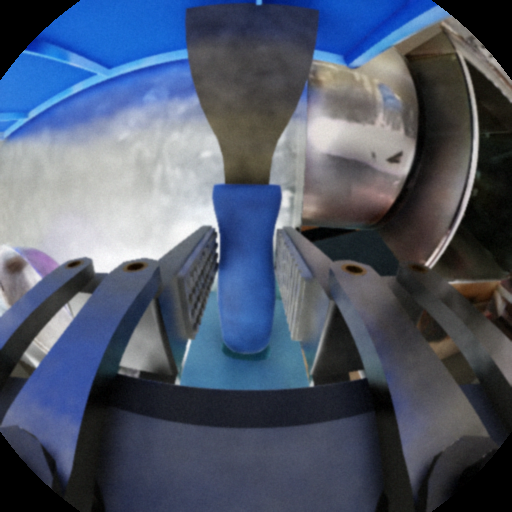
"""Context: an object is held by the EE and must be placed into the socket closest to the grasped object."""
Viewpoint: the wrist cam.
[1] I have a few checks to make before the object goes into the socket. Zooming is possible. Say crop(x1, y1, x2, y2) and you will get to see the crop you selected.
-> crop(160, 200, 380, 420)
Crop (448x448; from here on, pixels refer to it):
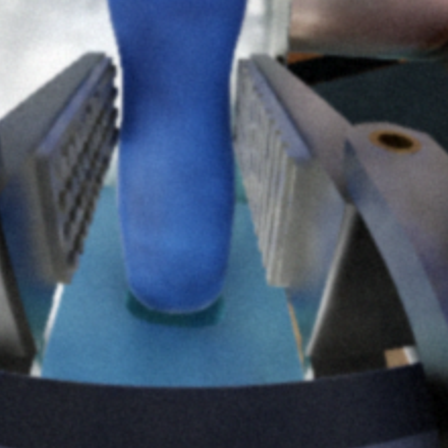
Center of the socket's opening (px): (175, 302)
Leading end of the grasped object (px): (176, 304)
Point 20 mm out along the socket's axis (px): (184, 262)
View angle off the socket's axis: 40.1°
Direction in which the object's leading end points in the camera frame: [-0.02, 0.90, 0.44]
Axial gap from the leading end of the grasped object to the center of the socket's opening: 1.6 mm
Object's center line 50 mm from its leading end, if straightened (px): (202, 184)
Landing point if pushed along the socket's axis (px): (176, 306)

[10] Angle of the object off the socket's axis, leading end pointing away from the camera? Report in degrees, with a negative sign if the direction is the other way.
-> 1.5

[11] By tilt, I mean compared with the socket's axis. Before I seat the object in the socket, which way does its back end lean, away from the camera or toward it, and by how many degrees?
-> Toward the camera, by 1.5 degrees.

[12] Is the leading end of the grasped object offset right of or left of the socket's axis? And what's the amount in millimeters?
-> Right, 0.4 mm

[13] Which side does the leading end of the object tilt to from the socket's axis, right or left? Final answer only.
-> Right
